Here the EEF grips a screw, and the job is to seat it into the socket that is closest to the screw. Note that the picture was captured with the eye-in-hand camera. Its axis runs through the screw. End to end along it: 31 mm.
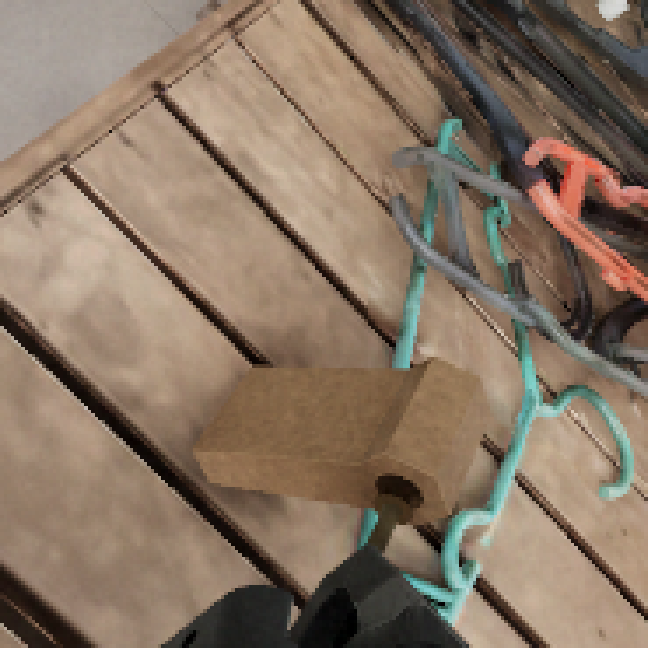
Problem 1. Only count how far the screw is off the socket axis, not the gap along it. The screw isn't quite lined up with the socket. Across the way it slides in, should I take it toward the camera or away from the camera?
toward

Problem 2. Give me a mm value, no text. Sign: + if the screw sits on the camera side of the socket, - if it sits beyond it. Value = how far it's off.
-3
